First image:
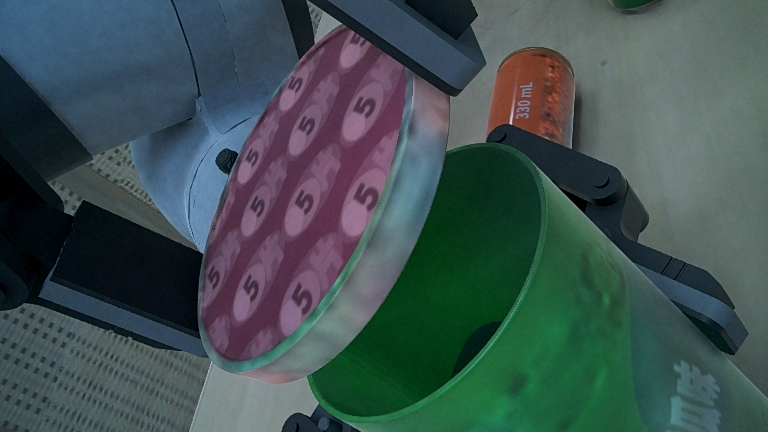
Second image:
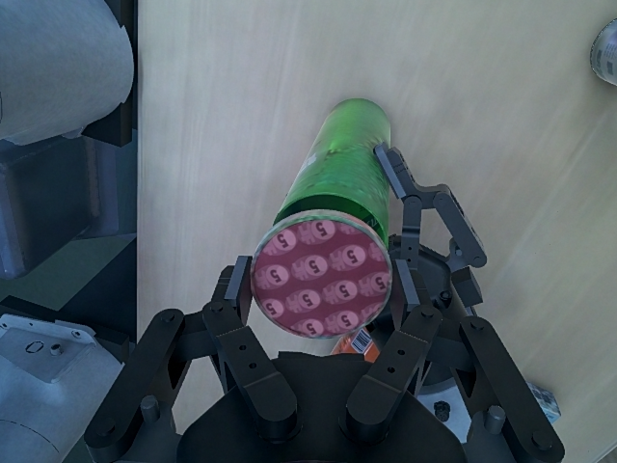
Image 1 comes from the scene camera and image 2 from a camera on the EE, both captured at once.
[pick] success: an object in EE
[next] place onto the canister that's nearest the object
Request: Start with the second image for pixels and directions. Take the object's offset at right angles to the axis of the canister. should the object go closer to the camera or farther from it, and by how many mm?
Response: closer to the camera, 0.9 mm

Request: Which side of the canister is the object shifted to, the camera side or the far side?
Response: The far side, 0.9 mm.

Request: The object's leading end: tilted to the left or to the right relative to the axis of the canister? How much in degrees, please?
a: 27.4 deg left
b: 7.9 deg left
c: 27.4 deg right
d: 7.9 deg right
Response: b

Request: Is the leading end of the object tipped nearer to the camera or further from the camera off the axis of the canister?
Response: Further

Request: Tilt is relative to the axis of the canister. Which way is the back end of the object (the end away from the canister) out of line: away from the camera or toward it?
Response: Toward it
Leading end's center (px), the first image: (323, 200)
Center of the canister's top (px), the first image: (410, 269)
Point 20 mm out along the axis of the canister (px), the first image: (342, 216)
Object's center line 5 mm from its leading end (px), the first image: (301, 190)
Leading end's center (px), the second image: (320, 273)
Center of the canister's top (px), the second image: (327, 246)
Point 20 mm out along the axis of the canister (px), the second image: (322, 266)
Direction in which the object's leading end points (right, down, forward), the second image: [0.02, -0.41, 0.91]
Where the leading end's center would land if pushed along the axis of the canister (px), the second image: (327, 247)
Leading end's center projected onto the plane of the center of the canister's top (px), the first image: (409, 266)

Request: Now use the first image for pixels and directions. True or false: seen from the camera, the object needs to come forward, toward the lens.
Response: True

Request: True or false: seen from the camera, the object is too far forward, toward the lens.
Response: False

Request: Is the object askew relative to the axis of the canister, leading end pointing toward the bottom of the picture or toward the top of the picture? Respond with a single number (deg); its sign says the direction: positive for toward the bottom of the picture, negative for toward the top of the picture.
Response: -11.5

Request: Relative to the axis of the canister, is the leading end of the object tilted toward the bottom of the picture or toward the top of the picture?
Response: Up

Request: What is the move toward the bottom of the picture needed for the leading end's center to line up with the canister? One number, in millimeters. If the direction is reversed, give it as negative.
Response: 0.4
